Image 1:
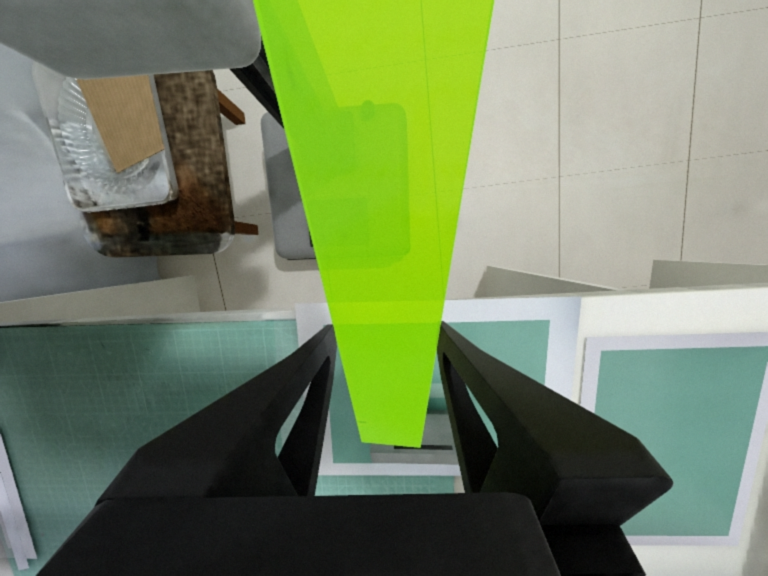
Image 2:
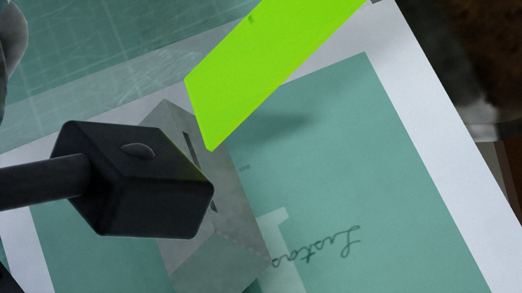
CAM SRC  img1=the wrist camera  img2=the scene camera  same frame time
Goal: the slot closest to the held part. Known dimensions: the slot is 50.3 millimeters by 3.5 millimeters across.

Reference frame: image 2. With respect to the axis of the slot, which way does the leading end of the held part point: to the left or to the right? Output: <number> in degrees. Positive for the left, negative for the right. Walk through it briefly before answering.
Leading end at [196, 115]
50 mm back along its center line: [278, 33]
If it were straight, that would be at [277, 32]
The difference has a component of 1.5 px to the right
At about 2.46 px/mm, that's 1.5 / 2.46 = 0.6 mm
Its tail end leans asin(0.6 / 50) = 1° that way, so its leading end points to the left
Answer: 1
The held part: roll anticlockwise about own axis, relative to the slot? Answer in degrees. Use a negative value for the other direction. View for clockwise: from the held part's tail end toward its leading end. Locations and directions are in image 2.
-4
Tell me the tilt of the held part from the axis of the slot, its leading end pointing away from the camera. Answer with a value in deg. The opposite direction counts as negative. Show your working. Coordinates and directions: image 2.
If it were straight, the held part would be seen about 70° from end-on
It's seen about 70° from end-on
Its tail end leans 70 - 70 = 0°
Answer: 0
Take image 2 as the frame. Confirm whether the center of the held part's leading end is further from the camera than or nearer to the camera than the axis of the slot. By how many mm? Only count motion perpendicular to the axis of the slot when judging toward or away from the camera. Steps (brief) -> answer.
Image 2: leading end at [196, 115], slot at [199, 171]
Image 1: leading end at [390, 443], slot at [422, 447]
Let g be the gap along the axis, d the offset away from image 2's camera, and s the offset to the right in image 2
s ≈ -17.0 mm
In image 2 it looks 15.7 mm out along the axis: 0.93 g + 0.36 d = 15.7
In image 1 it looks -26.2 mm across the axis (right is positive): -0.94 d + 0.35 s = -26.2
Solving: g = 8.5 mm, d = 21.5 mm
Answer: further, 21.5 mm
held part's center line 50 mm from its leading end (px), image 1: [389, 417]
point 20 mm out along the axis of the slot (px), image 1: [424, 438]
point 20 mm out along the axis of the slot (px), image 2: [232, 138]
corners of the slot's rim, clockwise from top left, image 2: [181, 130], [187, 134], [218, 213], [211, 209]
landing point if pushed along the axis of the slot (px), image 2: [183, 128]
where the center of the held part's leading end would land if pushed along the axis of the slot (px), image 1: [390, 446]
